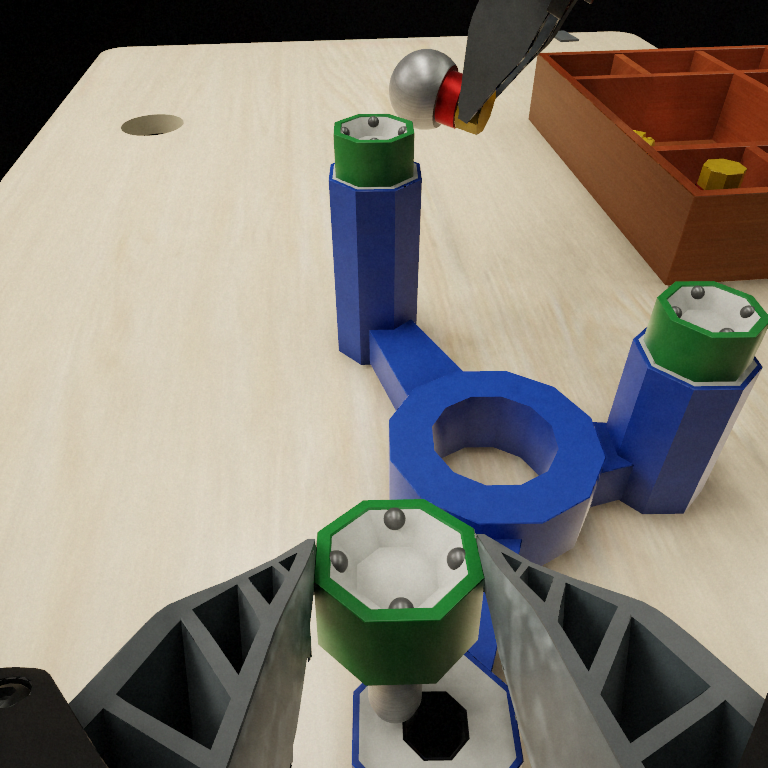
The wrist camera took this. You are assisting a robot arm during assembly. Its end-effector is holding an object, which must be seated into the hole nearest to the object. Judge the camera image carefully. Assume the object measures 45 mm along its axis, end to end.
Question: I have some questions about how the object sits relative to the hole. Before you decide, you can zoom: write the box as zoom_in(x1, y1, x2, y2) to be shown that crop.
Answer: zoom_in(280, 538, 510, 768)
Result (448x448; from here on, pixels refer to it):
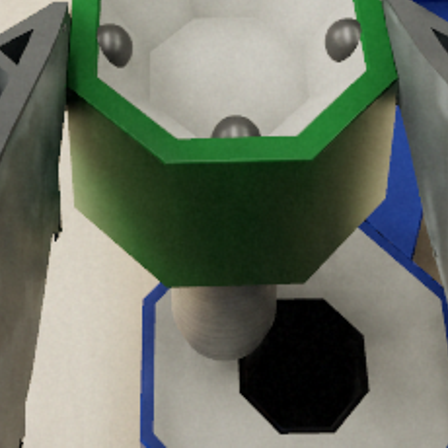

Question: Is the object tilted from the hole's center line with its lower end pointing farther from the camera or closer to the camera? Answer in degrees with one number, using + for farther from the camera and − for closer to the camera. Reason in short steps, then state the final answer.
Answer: If it were straight, the object would be seen about 23° from end-on
It's seen about 33° from end-on
Its upper end leans 33 - 23 = 10° farther from the camera, so its lower end points closer to the camera
So: -10

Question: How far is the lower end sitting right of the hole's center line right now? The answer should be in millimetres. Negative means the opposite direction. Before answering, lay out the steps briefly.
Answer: Lower end at (223, 321), hole at (302, 364)
Gap along the axis ≈ 3.0 mm
Pushed straight in, it lands at (223, 332)
Its miss has a component of 80.8 px left
Scale that way ≈ 8.93 px/mm
Offset = 80.8 / 8.93 = 9.0 mm
So: -9.0

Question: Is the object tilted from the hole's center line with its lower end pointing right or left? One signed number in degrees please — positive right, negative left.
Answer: 1

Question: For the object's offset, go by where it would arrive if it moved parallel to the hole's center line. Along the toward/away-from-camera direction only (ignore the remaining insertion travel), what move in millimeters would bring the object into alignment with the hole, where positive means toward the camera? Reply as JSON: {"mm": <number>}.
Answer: {"mm": 2.4}

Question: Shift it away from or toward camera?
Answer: Toward
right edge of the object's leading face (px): (270, 325)
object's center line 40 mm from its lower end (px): (228, 67)
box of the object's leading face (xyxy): [176, 278, 270, 366]
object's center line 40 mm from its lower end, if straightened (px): (227, 131)
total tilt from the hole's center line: 10°
